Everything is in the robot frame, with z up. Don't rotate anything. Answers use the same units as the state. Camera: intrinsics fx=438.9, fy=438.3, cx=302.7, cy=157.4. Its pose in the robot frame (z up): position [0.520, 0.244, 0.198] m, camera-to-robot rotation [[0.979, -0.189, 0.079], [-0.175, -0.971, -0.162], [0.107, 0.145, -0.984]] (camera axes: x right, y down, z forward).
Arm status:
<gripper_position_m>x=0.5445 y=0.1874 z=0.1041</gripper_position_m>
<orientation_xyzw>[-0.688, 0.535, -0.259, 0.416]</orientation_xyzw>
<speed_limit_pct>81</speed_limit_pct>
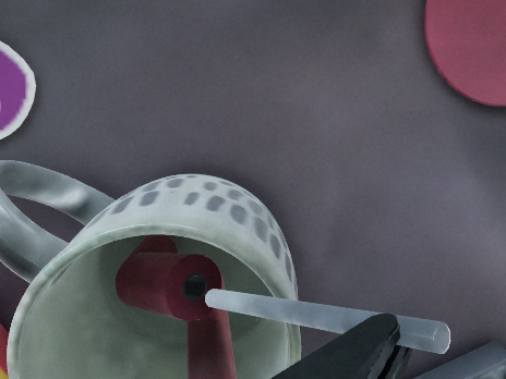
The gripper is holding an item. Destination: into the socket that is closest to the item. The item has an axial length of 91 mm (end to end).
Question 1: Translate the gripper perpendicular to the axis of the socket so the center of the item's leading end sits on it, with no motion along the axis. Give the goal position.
x=0.5437 y=0.1910 z=0.1042
